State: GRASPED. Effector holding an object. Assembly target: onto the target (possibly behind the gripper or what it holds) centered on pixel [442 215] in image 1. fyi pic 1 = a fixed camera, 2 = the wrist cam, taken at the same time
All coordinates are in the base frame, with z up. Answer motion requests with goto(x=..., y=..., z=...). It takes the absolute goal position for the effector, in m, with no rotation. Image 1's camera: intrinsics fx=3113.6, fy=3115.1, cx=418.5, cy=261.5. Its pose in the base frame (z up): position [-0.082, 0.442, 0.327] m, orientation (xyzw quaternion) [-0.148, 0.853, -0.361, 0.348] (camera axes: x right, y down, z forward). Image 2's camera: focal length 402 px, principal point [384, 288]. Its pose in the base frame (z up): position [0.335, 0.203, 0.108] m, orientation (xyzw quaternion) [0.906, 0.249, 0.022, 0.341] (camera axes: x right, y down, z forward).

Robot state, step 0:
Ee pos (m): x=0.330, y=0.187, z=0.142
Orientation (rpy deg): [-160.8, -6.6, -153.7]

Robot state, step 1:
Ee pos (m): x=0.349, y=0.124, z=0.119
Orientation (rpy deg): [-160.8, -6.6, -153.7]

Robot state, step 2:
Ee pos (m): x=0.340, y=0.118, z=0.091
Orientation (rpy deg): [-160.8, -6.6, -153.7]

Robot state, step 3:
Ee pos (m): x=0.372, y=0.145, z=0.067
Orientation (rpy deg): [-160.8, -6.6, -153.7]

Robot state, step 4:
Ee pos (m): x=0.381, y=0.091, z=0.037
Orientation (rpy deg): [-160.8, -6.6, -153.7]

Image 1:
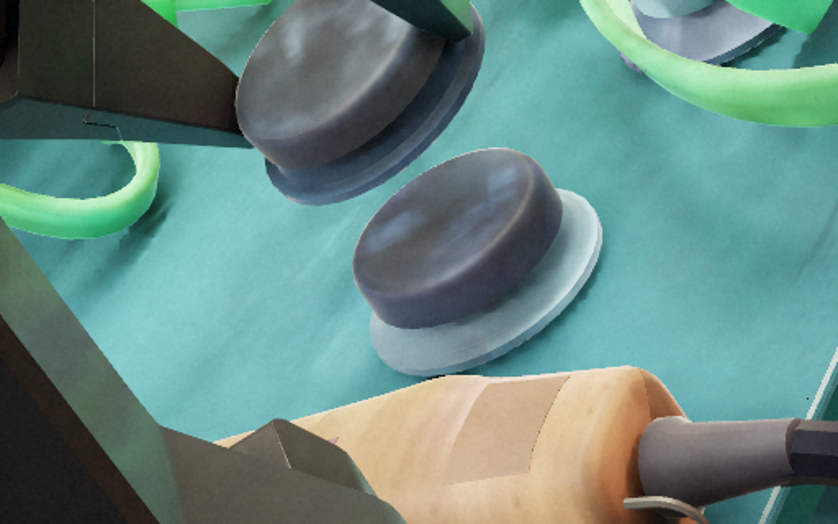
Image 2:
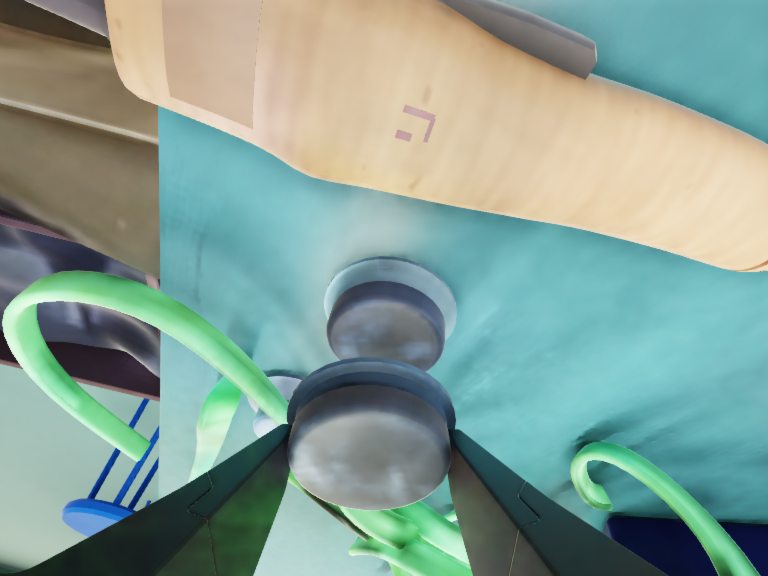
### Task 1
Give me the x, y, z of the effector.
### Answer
x=0.381, y=0.091, z=0.037
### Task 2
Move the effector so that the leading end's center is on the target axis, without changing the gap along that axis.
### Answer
goto(x=0.379, y=0.095, z=0.037)
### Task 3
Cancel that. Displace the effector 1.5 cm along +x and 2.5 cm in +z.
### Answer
goto(x=0.396, y=0.091, z=0.062)
